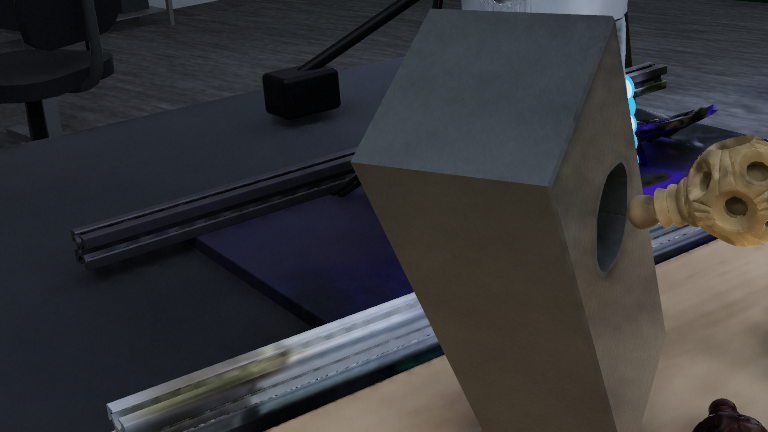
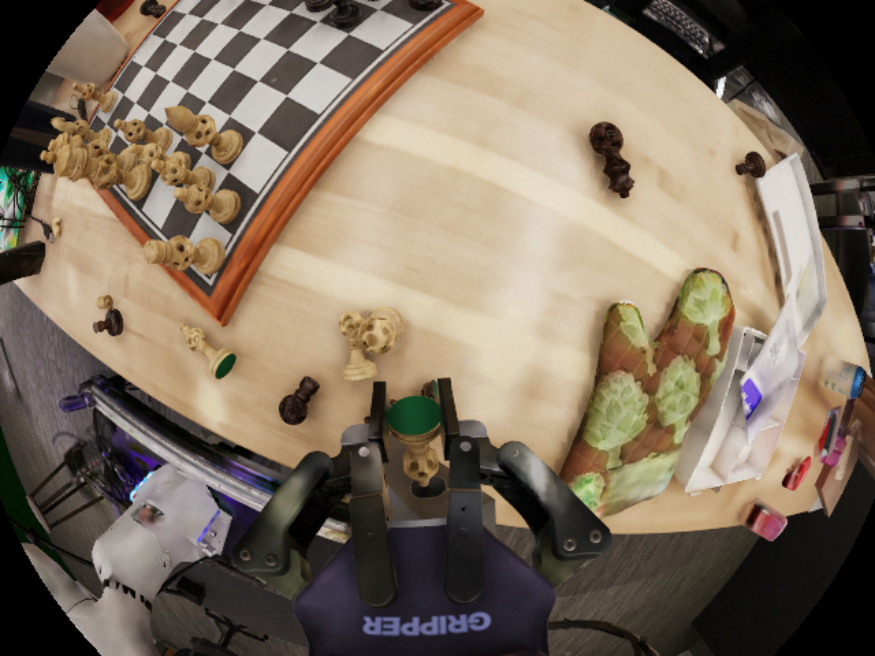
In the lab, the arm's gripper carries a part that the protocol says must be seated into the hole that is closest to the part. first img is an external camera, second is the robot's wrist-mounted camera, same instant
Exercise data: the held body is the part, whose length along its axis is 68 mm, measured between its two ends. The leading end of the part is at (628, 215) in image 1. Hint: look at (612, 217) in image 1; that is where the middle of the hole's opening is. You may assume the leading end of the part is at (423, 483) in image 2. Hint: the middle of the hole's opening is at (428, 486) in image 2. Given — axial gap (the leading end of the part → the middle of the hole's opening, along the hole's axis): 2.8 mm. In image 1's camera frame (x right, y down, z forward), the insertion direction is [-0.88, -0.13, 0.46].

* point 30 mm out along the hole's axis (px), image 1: (758, 236)
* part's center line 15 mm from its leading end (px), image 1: (695, 200)
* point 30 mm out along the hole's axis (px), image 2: (422, 449)
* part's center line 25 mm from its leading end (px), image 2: (420, 462)
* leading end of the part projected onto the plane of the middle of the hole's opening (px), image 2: (424, 487)
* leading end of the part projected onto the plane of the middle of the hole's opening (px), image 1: (616, 213)

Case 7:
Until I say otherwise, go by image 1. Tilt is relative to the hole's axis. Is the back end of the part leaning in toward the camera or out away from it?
toward

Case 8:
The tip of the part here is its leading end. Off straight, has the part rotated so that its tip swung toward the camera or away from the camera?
Away from the camera

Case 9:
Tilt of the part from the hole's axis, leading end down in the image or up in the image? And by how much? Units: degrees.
19 degrees down

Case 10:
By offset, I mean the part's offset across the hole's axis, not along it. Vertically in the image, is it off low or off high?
High

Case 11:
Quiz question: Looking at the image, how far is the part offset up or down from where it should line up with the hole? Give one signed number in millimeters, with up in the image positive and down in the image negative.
+0.8 mm

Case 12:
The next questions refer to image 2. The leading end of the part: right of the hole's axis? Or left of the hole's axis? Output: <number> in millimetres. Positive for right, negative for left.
-2.6
